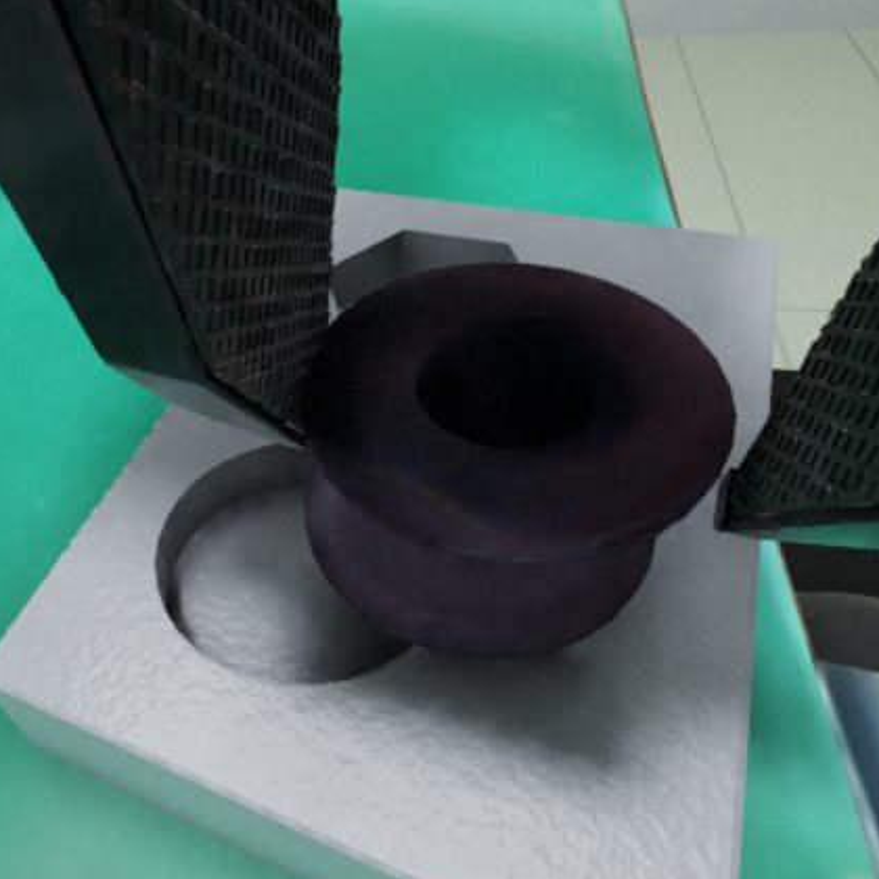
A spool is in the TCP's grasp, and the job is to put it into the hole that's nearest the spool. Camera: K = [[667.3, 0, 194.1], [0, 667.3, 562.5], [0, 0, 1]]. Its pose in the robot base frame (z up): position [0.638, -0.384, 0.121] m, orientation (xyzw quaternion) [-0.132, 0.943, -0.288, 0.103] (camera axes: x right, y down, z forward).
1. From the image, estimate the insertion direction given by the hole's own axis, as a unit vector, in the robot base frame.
[0.00, 0.00, -1.00]
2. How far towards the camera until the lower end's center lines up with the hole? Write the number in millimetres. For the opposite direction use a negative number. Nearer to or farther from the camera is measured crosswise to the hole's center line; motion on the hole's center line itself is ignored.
-0.8
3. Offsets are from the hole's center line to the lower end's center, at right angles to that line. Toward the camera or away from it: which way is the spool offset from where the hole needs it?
Toward
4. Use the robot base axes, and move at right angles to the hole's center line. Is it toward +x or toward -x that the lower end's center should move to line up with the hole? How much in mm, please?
+x, 17.4 mm
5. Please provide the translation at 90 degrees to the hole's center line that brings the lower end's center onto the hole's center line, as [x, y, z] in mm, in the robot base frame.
[17.4, -0.1, 0.0]
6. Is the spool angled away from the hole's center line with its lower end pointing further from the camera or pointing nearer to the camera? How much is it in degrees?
further, 1 deg
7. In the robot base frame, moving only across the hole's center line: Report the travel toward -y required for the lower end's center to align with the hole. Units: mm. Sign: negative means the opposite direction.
0.1
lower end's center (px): (468, 508)
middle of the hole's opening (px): (299, 548)
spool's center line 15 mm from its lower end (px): (506, 397)
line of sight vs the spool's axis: 40 deg
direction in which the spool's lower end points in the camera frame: [0.13, 0.55, 0.82]
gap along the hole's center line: 12.4 mm
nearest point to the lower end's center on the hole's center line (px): (300, 480)
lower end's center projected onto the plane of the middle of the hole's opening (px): (445, 576)
